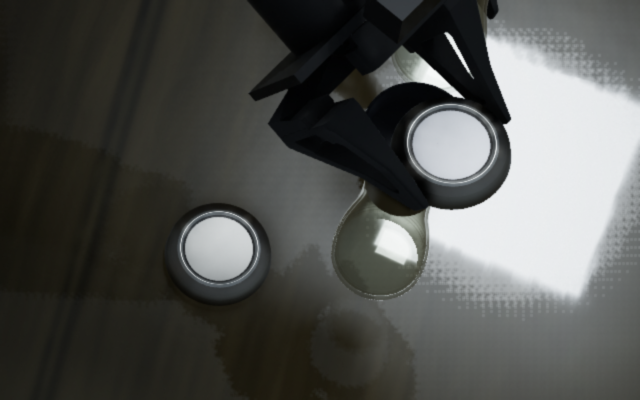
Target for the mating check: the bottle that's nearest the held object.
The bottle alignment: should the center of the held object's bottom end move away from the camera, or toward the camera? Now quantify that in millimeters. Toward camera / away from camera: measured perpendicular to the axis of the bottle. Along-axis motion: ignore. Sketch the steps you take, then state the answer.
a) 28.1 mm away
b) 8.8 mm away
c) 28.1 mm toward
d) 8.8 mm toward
Leading end at (450,155), bottle at (417,132)
Gap along the axis ≈ 5.5 mm
Pushed straight on, it lands at (448,159)
Its miss has a component of 15.3 px toward the camera
Scale that way ≈ 1.73 px/mm
Offset = 15.3 / 1.73 = 8.8 mm
Final answer: b

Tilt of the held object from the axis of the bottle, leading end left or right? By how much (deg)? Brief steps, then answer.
Leading end at (450,155)
10 mm back along its center line: (451,146)
If it were straight, that would be at (452,148)
The difference has a component of 1.9 px left
At about 1.93 px/mm, that's 1.9 / 1.93 = 1.0 mm
Its top leans asin(1.0 / 10) = 6° that way, so its leading end points right
Final answer: 6° right

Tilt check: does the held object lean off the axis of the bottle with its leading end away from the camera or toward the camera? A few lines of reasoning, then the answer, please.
If it were straight, the held object would be seen about 24° from end-on
It's seen about 28° from end-on
Its top leans 28 - 24 = 4° away from the camera, so its leading end points toward the camera
Final answer: Toward
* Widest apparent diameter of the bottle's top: 113 px
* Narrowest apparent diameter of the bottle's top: 102 px
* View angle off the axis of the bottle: 24°
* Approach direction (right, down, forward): [-0.09, 0.37, 0.93]
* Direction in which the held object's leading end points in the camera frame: [-0.01, 0.44, 0.90]
